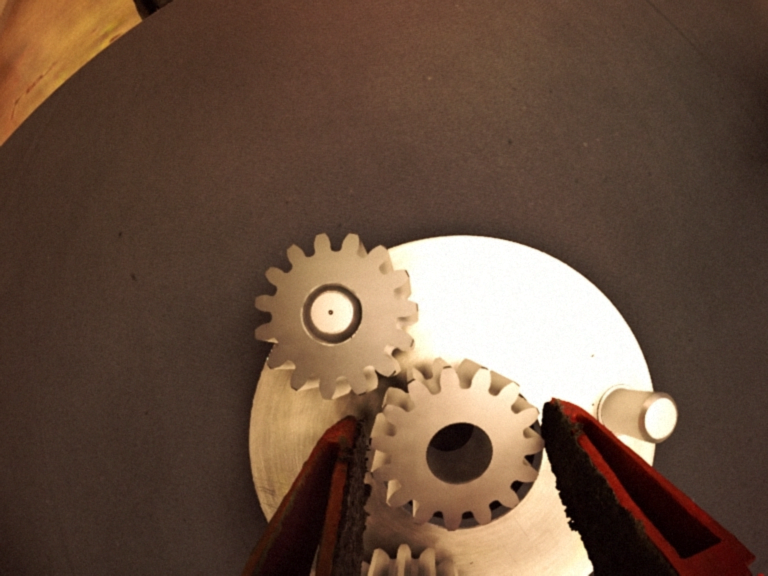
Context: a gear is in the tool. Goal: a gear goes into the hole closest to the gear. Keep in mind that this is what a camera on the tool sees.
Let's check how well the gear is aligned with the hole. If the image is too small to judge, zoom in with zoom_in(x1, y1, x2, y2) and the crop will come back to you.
zoom_in(310, 216, 670, 576)
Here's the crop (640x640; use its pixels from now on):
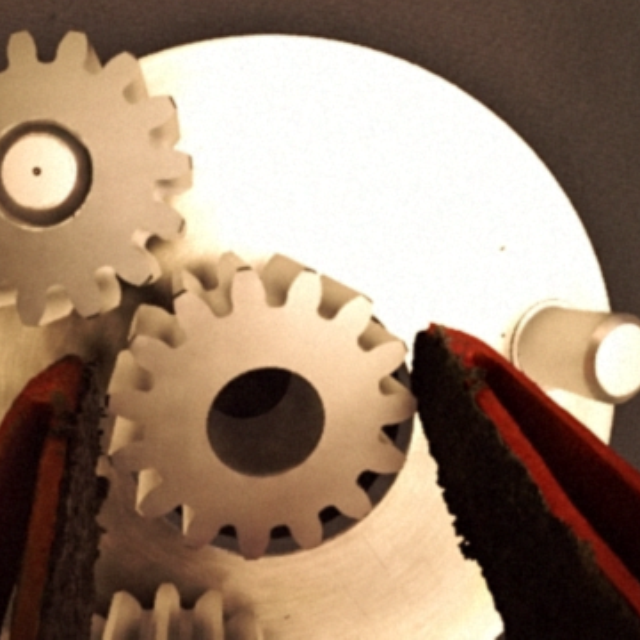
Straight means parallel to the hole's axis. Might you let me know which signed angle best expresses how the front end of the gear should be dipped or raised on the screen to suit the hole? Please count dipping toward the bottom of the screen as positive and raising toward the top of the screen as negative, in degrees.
+5°
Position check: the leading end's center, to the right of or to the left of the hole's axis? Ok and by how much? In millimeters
left, 4.9 mm
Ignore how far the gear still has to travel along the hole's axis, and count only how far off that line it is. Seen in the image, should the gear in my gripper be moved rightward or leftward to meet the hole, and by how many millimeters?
Rightward, 4.9 mm
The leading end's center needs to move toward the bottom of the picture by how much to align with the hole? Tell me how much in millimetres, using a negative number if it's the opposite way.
9.3
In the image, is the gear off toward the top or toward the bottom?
Top
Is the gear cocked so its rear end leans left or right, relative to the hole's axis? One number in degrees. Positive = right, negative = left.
2
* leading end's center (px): (245, 375)
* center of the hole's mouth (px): (272, 423)
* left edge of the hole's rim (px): (124, 424)
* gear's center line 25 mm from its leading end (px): (266, 422)
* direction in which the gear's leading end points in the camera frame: [0.05, 0.09, 0.99]
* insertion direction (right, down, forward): [0.09, 0.19, 0.98]
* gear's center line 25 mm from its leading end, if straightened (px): (259, 406)
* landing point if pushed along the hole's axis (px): (244, 372)
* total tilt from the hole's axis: 6°
